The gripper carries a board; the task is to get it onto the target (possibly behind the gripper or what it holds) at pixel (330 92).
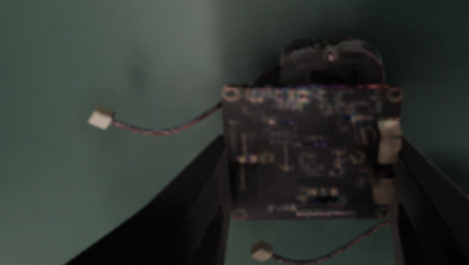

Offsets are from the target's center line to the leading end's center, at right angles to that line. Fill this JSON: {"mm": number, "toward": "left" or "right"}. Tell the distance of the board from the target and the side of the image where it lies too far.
{"mm": 5.0, "toward": "left"}
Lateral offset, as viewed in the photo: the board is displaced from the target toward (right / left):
Left
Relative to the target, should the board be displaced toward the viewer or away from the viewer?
Toward the viewer
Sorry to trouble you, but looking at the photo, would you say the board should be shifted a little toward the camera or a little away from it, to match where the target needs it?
toward
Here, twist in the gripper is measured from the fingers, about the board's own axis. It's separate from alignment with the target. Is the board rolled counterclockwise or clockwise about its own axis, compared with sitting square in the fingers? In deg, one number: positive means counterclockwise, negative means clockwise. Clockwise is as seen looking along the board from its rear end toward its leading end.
-1
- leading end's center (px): (310, 152)
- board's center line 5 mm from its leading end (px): (310, 169)
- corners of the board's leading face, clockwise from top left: (221, 82), (401, 83), (386, 212), (231, 213)
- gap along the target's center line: 11.2 mm
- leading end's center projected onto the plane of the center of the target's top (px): (311, 119)
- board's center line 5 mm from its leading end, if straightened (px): (310, 169)
